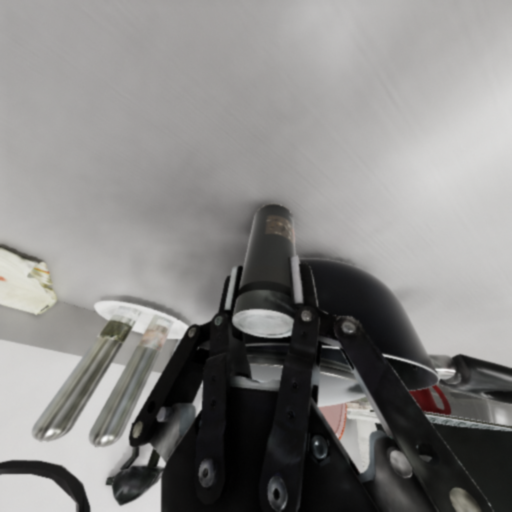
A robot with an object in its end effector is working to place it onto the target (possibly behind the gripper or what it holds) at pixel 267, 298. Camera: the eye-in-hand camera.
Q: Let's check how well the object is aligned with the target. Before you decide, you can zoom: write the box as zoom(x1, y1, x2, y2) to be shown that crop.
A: zoom(210, 220, 330, 340)
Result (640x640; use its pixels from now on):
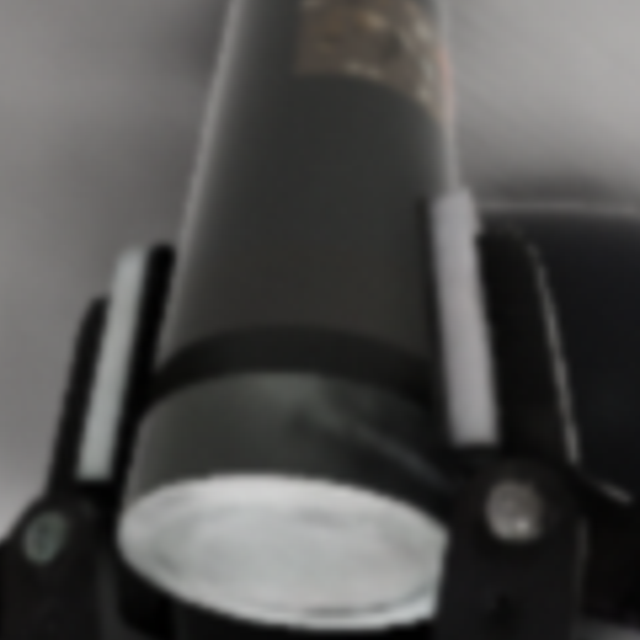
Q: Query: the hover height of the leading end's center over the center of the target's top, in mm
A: 5.2 mm
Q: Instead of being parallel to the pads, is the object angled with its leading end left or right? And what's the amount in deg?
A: Right, 1°
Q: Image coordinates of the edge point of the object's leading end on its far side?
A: (294, 529)
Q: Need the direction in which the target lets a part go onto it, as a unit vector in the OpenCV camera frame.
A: [0.12, -0.73, 0.67]
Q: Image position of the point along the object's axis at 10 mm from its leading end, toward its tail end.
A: (292, 541)
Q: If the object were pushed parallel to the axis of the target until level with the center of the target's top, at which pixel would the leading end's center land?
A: (303, 424)
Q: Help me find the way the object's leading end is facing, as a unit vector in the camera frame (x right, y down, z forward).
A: [0.12, -0.73, 0.68]
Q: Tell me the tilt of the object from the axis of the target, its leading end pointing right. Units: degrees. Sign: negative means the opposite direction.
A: 0
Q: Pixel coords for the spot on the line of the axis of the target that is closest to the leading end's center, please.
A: (301, 455)
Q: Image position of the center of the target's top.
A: (304, 417)
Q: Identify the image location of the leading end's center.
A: (299, 462)
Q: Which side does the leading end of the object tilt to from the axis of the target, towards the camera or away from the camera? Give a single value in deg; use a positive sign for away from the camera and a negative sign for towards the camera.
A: 0
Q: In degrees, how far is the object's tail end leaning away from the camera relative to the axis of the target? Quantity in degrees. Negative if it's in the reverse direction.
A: 0
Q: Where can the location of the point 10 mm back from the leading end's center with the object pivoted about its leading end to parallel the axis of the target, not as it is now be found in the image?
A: (293, 542)
